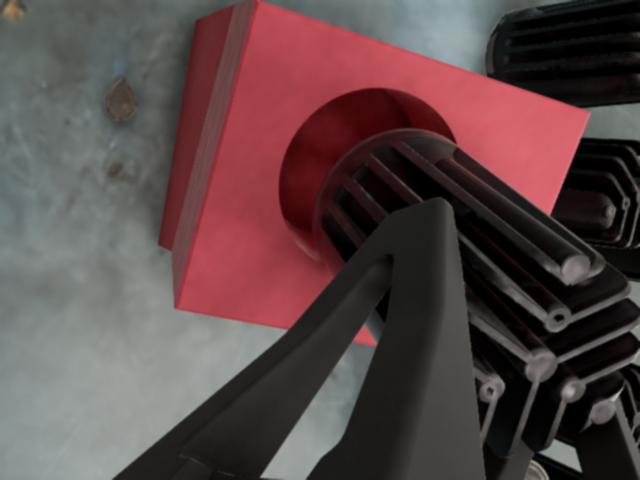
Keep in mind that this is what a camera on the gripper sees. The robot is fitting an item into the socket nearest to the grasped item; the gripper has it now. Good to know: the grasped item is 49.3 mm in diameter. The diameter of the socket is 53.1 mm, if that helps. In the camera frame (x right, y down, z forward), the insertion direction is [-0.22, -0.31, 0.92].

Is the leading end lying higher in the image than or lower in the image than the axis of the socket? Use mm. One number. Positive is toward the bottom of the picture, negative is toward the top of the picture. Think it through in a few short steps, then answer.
Leading end at (398, 215), socket at (373, 185)
Gap along the axis ≈ 3.7 mm
Pushed straight in, it lands at (393, 211)
Its miss has a component of 27.3 px toward the bottom of the picture
Scale that way ≈ 3.45 px/mm
Offset = 27.3 / 3.45 = 7.9 mm
=> +7.9

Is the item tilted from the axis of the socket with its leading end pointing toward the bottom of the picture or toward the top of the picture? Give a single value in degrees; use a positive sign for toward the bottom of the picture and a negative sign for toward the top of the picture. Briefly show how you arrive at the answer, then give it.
Leading end at (398, 215)
50 mm back along its center line: (477, 300)
If it were straight, that would be at (478, 280)
The difference has a component of 20.3 px toward the bottom of the picture
At about 4.43 px/mm, that's 20.3 / 4.43 = 4.6 mm
Its rear end leans asin(4.6 / 50) = 5° that way, so its leading end points toward the top of the picture
=> -5

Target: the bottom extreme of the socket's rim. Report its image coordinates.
(370, 274)

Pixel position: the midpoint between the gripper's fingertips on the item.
(494, 275)

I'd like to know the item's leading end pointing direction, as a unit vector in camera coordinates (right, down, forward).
[-0.23, -0.39, 0.89]

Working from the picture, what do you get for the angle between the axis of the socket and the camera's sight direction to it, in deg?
22°

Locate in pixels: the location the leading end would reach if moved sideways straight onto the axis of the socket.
(377, 188)

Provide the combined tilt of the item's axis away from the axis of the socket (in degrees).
5°
